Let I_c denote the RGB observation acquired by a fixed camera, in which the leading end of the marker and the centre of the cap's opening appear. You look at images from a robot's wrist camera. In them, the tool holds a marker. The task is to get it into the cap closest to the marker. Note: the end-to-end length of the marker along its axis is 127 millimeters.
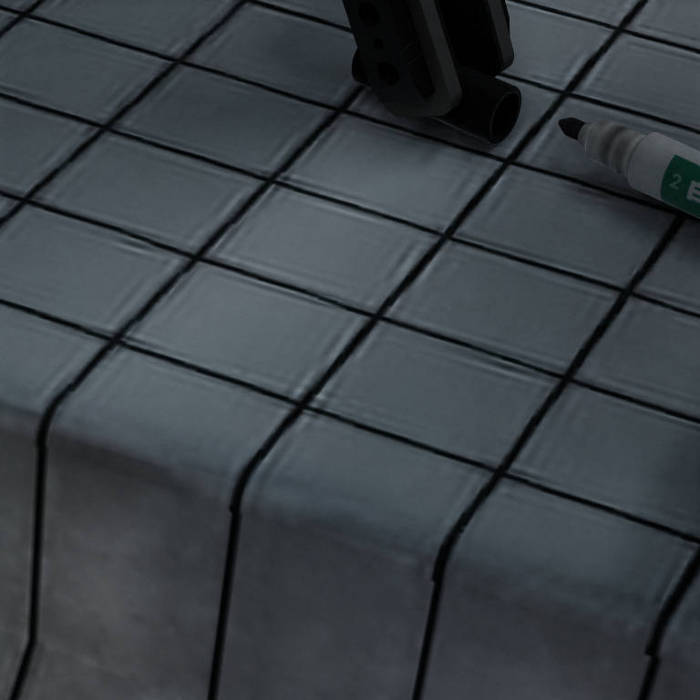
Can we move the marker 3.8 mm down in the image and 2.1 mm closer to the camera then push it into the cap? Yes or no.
No. Swing the marker's back end 4° farther from the camera, pivoting on its leading end. Then make that move, and push it straight in.
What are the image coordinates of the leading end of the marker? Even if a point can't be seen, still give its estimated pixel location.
(559, 121)
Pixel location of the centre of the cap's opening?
(505, 115)
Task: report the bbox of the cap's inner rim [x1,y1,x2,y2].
[491, 93, 518, 138]
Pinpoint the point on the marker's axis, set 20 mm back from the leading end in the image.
(624, 150)
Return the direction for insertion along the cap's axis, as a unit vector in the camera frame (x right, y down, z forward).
[-0.81, -0.39, 0.44]
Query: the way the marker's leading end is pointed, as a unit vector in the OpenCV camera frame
[-0.77, -0.40, 0.50]
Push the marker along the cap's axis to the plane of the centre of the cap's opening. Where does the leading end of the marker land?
(514, 103)
